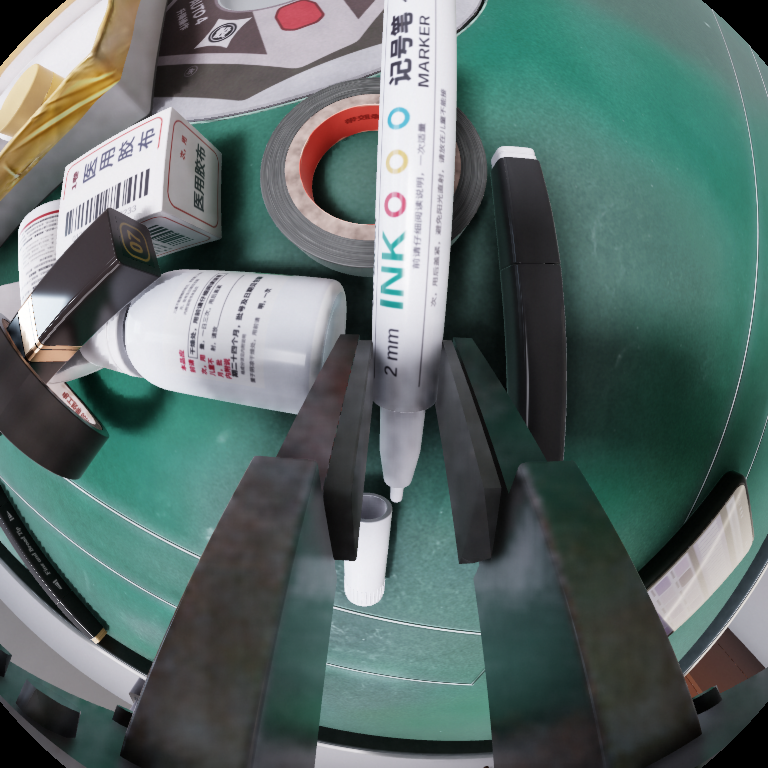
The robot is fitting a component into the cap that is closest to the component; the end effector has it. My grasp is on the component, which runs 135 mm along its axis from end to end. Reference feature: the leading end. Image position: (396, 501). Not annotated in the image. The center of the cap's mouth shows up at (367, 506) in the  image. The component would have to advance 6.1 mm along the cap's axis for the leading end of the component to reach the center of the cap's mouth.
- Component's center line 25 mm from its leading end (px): (401, 424)
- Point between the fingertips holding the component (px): (405, 369)
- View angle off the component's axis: 45.6°
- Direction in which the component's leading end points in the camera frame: [-0.03, 0.91, 0.42]
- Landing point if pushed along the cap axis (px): (394, 517)
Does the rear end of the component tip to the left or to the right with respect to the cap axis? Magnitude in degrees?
1.0° left
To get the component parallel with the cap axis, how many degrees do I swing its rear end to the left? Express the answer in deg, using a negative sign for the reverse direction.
-1.0
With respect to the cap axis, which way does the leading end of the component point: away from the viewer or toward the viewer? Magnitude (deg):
7.0° away
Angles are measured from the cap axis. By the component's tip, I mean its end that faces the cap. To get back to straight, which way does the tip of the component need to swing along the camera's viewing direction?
Toward the camera
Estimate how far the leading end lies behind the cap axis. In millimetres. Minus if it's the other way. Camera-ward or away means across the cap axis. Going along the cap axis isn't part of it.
-4.3
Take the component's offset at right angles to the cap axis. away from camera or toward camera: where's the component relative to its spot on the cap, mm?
toward camera, 4.3 mm
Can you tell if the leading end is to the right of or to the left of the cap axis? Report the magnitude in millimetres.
8.0 mm right
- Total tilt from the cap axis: 7.1°
